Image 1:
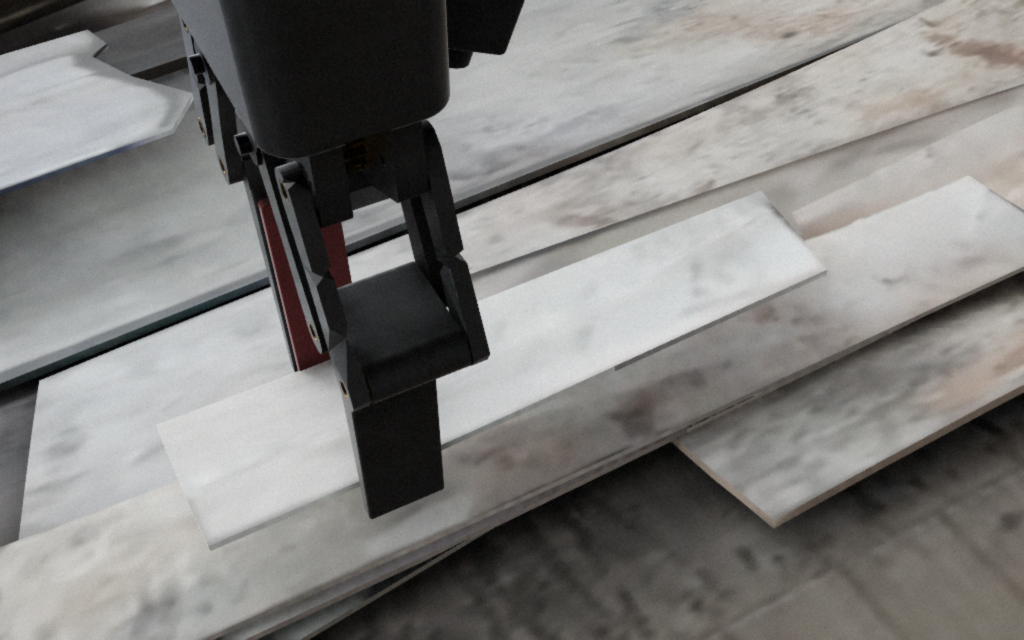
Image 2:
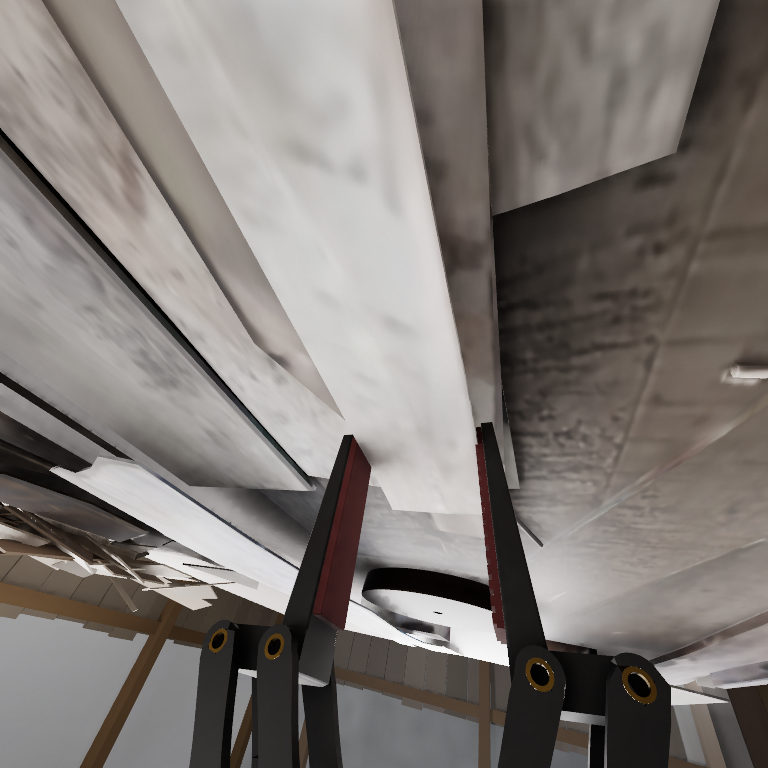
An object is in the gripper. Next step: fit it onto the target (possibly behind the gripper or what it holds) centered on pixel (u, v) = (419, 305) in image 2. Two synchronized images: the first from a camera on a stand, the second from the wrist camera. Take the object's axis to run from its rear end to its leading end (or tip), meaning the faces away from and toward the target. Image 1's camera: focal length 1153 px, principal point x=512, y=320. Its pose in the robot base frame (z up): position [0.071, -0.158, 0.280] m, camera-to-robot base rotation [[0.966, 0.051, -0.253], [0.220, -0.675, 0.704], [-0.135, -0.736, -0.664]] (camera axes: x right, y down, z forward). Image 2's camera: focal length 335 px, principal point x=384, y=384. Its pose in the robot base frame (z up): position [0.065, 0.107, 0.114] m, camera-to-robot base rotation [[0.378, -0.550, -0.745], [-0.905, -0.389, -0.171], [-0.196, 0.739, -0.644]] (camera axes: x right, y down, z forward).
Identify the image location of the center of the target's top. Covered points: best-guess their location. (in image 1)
x=566, y=407

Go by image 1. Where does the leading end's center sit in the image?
x=528, y=344

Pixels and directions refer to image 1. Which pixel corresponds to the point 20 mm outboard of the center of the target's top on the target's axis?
x=559, y=362

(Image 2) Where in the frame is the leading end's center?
x=384, y=360

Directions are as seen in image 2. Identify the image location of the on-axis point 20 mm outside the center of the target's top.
x=411, y=341

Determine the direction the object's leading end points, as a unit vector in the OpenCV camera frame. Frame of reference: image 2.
[0.21, -0.72, 0.66]

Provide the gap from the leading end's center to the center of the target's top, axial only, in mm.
22.2 mm

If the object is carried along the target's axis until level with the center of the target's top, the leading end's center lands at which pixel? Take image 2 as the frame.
x=395, y=320

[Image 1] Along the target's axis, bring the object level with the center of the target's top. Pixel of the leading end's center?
x=536, y=394

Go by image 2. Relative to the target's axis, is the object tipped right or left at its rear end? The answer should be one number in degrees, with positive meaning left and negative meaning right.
+1.3

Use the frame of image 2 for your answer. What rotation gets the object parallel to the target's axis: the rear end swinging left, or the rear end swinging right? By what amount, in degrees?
Right, 1.3 degrees

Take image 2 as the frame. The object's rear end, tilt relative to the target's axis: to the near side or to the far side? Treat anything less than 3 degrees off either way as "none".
none

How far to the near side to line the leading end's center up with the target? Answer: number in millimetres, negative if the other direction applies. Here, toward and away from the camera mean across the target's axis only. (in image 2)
+9.2

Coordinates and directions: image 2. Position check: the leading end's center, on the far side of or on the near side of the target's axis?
Far side
